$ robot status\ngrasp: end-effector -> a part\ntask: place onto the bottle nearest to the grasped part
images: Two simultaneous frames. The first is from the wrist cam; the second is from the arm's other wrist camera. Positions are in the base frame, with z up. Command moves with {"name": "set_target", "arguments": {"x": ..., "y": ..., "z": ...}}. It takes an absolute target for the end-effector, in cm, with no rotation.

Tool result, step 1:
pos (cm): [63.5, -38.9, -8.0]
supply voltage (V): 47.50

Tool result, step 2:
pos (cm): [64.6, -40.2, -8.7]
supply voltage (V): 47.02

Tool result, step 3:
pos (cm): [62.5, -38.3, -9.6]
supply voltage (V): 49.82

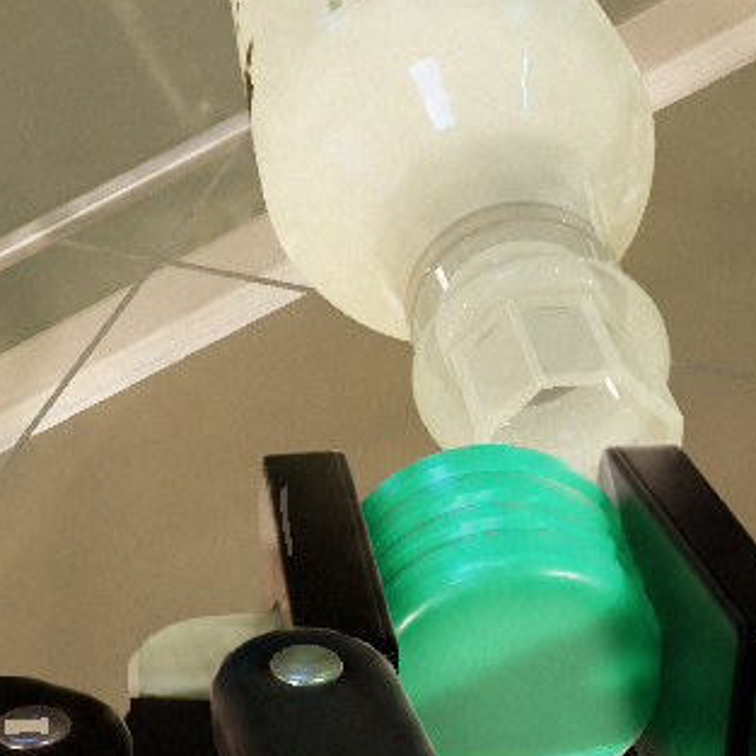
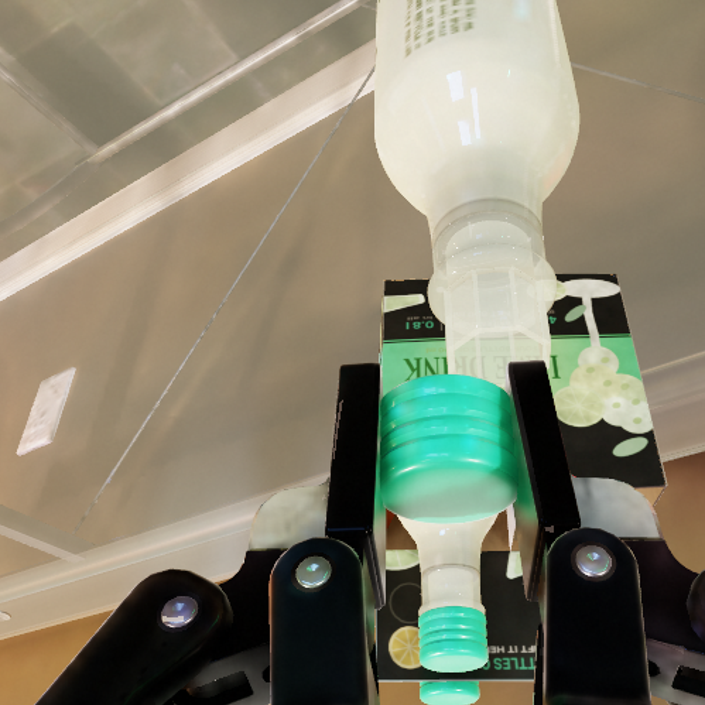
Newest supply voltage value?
49.82 V
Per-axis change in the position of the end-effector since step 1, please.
[-1.0, 0.6, -1.6]
